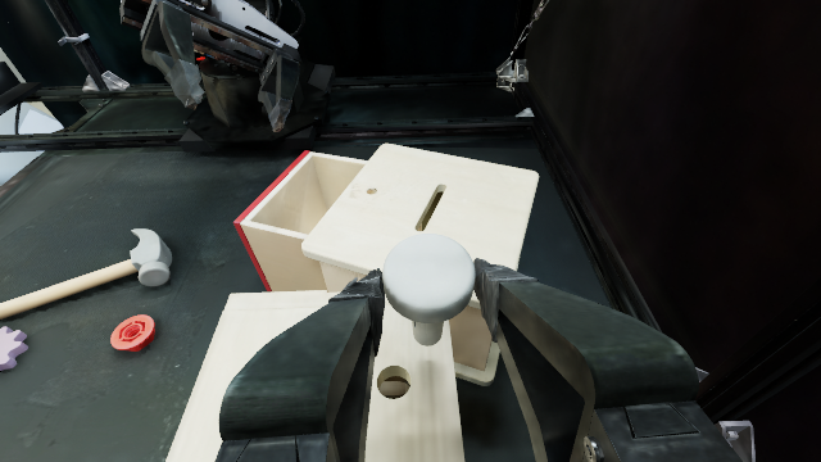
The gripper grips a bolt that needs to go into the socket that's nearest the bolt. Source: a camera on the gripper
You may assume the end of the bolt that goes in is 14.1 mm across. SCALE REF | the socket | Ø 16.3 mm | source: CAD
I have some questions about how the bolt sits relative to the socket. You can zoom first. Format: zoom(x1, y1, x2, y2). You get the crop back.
zoom(300, 210, 490, 400)
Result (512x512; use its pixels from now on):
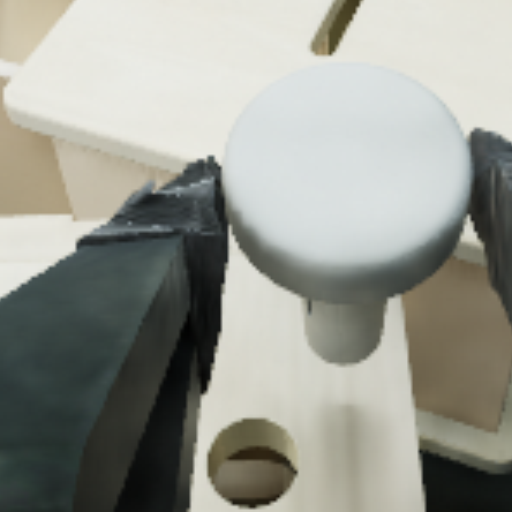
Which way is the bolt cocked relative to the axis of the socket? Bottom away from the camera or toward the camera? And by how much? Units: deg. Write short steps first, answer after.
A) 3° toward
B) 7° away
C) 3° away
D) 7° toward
If it were straight, the bolt would be seen about 31° from end-on
It's seen about 24° from end-on
Its back end leans 31 - 24 = 7° toward the camera, so its bottom points away from the camera
Answer: B
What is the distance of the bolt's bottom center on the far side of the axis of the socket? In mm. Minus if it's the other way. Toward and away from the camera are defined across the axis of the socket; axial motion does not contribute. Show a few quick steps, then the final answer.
Bottom at (343, 328), socket at (252, 461)
Gap along the axis ≈ 18.7 mm
Pushed straight in, it lands at (343, 381)
Its miss has a component of 74.1 px away from the camera
Scale that way ≈ 5.2 px/mm
Offset = 74.1 / 5.2 = 14.2 mm
Answer: 14.2
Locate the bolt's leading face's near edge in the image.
(346, 366)
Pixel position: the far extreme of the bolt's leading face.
(340, 292)
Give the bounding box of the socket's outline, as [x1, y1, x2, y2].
[206, 417, 298, 507]
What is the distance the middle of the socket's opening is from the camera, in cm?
19.8 cm
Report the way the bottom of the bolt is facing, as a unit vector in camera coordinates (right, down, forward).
[0.03, 0.62, 0.78]
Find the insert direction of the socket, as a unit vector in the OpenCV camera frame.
[0.03, 0.72, 0.70]
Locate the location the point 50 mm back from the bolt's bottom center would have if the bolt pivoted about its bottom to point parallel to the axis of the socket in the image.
(345, 140)
